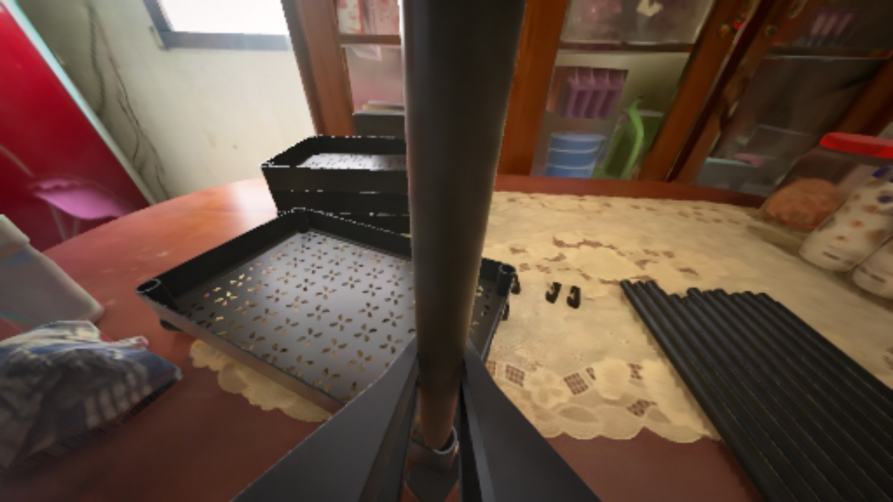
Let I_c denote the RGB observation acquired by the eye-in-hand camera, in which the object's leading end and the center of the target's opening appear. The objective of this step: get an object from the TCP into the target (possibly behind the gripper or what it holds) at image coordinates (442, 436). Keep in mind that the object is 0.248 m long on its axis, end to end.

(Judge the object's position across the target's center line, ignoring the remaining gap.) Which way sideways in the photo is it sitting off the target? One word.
left

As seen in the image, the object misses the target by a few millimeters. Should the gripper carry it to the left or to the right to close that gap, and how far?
To the right, 3.8 mm

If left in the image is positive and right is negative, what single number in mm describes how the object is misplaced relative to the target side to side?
+3.8 mm

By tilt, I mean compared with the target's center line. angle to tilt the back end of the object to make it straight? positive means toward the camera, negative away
-4.6°

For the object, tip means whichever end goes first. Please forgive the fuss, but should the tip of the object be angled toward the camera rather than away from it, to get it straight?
Yes
